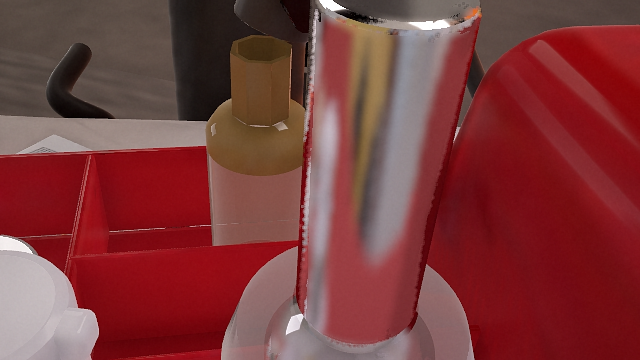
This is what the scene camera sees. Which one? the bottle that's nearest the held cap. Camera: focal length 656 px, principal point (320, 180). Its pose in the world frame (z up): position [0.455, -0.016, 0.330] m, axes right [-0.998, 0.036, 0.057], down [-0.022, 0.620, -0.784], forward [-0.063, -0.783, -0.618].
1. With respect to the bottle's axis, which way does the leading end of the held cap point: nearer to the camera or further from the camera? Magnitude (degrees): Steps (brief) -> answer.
If it were straight, the held cap would be seen about 65° from end-on
It's seen about 75° from end-on
Its top leans 75 - 65 = 10° further from the camera, so its leading end points nearer to the camera
=> Nearer, 10°
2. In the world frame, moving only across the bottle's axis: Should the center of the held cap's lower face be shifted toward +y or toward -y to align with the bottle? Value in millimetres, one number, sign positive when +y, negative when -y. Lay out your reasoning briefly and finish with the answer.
Move to the right ≈ -2.8 mm, along [-1.00, -0.03, 0.00]
Move further from the camera ≈ -0.3 mm, along [0.03, -1.00, 0.00]
y: -2.8 × -0.03 + -0.3 × -1.0 = 0.4 mm
=> 0.4
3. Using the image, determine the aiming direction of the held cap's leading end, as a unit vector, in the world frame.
[0.34, 0.16, -0.93]
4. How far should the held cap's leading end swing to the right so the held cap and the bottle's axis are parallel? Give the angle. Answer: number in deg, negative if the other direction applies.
20
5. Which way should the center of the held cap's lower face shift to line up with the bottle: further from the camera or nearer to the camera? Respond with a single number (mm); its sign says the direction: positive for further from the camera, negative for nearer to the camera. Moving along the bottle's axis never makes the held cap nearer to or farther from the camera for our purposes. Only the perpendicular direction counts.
-0.3
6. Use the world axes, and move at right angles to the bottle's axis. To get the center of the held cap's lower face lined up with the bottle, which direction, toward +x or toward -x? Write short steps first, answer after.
Move to the right ≈ -2.8 mm, along [-1.00, -0.03, 0.00]
Move further from the camera ≈ -0.3 mm, along [0.03, -1.00, 0.00]
x: -2.8 × -1.0 + -0.3 × 0.03 = 2.8 mm
=> +x
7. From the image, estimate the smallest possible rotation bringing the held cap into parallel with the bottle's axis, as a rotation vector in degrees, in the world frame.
[-9, 20, 0]
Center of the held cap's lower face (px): (271, 26)
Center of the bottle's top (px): (261, 48)
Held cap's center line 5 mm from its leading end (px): (278, 8)
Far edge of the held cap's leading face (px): (269, 14)
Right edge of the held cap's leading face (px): (309, 40)
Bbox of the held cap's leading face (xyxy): [232, 7, 309, 45]
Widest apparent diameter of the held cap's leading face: 83 px
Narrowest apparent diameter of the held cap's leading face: 21 px
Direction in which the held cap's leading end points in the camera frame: [-0.38, 0.82, 0.43]
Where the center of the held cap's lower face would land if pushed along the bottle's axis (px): (271, 48)
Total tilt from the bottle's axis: 22°
